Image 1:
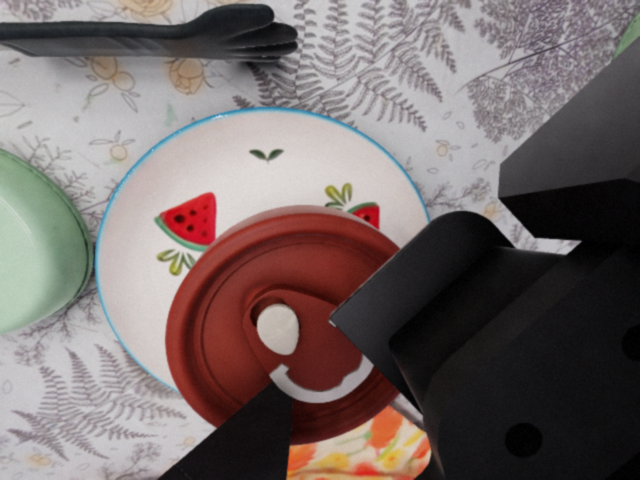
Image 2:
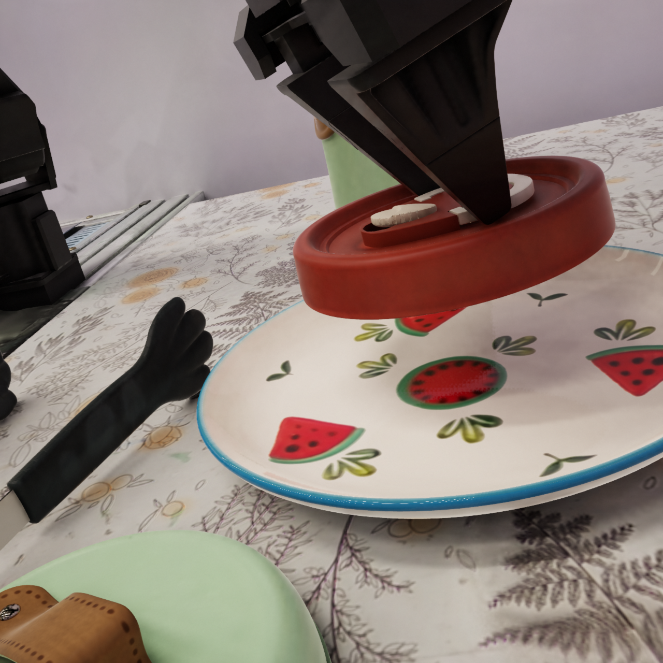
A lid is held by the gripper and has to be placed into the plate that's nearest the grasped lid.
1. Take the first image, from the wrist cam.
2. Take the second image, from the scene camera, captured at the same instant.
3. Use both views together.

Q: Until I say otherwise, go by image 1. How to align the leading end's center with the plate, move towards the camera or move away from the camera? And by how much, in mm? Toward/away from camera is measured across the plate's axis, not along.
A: towards, 1 mm
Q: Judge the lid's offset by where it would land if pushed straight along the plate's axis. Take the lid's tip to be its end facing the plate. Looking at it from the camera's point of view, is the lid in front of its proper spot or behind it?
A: behind
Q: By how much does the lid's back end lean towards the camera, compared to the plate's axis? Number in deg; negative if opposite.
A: 3
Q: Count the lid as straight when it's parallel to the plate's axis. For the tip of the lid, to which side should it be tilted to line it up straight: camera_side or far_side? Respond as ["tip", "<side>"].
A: ["tip", "camera_side"]
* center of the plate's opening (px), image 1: [284, 290]
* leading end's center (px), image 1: [304, 319]
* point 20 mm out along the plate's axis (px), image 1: [285, 308]
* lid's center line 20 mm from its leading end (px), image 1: [308, 346]
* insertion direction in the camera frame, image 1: [-0.16, -0.30, 0.94]
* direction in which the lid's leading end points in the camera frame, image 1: [-0.16, -0.25, 0.96]
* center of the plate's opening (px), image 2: [455, 336]
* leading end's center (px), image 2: [451, 253]
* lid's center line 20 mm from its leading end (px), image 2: [439, 202]
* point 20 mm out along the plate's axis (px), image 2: [446, 288]
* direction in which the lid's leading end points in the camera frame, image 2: [0.27, 0.90, 0.35]
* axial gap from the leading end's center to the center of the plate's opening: 31 mm
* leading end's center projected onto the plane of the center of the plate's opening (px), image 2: [464, 325]
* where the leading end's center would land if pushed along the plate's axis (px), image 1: [299, 290]
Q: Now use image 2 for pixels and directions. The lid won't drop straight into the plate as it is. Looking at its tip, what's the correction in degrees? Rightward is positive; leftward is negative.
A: -3°
